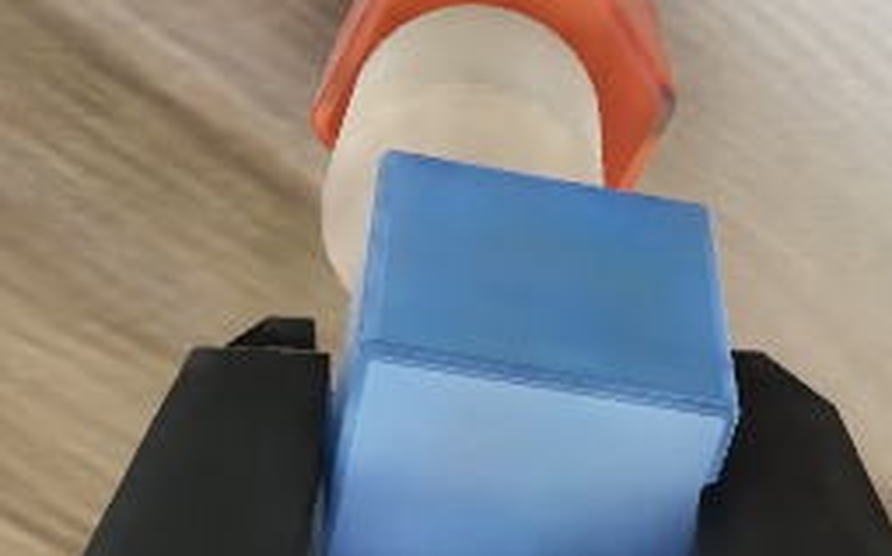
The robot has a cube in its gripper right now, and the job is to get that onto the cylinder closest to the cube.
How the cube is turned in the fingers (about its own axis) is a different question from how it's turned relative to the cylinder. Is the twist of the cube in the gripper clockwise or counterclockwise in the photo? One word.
clockwise

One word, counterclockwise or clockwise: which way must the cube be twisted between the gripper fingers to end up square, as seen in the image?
counterclockwise

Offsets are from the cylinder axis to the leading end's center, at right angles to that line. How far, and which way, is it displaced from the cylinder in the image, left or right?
5.6 mm right

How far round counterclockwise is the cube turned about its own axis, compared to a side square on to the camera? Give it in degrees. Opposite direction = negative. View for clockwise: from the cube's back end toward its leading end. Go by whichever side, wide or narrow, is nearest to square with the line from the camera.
-11.2

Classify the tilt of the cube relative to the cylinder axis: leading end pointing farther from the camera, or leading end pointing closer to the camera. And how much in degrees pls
12.4° closer

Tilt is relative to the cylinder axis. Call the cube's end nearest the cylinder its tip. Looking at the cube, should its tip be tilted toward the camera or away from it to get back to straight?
away

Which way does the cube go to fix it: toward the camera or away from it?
Away from the camera, 0.9 mm.

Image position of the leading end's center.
[517, 299]

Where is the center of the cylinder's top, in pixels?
[462, 220]

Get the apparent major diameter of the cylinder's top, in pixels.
284

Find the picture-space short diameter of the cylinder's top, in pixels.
264

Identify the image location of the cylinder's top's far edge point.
[456, 350]

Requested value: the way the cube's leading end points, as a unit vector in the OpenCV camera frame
[0.00, -0.58, 0.81]

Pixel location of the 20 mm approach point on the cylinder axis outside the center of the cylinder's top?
[455, 299]

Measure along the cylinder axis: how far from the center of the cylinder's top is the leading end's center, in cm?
2.12 cm

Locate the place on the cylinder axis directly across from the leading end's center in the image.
[454, 305]

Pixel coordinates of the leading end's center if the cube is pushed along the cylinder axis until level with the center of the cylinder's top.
[518, 216]
